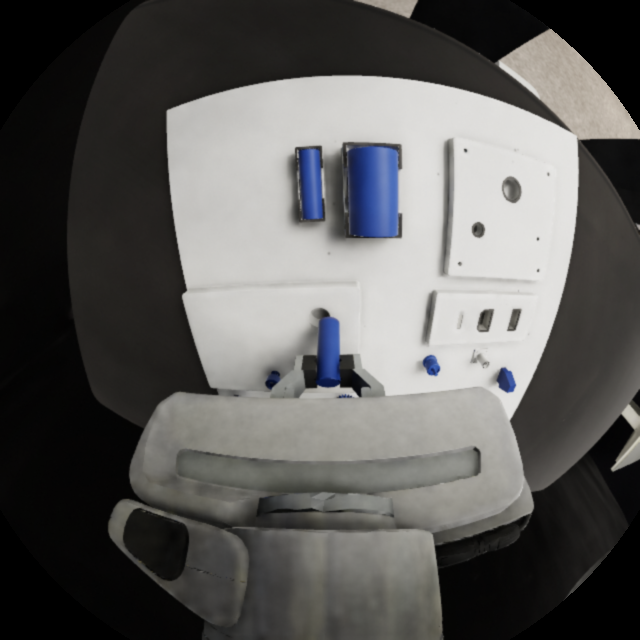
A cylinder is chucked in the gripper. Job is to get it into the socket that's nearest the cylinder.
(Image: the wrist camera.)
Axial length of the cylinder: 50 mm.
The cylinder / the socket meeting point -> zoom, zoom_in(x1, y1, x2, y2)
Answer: zoom_in(260, 280, 390, 410)
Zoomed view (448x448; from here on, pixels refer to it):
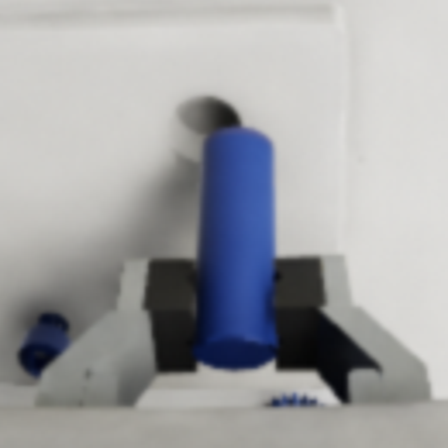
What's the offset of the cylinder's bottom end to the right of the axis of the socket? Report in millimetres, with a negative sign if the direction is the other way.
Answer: 7.7
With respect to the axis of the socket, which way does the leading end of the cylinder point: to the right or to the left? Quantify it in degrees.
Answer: Left, 3 deg
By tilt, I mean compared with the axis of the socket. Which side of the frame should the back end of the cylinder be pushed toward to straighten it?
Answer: Left
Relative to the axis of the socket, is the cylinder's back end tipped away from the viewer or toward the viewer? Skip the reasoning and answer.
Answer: Away
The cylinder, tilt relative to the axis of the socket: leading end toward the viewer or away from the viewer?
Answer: Toward
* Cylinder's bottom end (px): [237, 147]
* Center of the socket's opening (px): [205, 130]
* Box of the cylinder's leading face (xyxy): [201, 125, 274, 169]
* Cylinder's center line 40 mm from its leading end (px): [235, 310]
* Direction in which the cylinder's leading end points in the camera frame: [0.03, -0.79, 0.61]
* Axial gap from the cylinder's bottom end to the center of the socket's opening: 7.3 mm
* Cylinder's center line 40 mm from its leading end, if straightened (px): [232, 250]
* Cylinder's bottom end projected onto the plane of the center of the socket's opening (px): [238, 133]
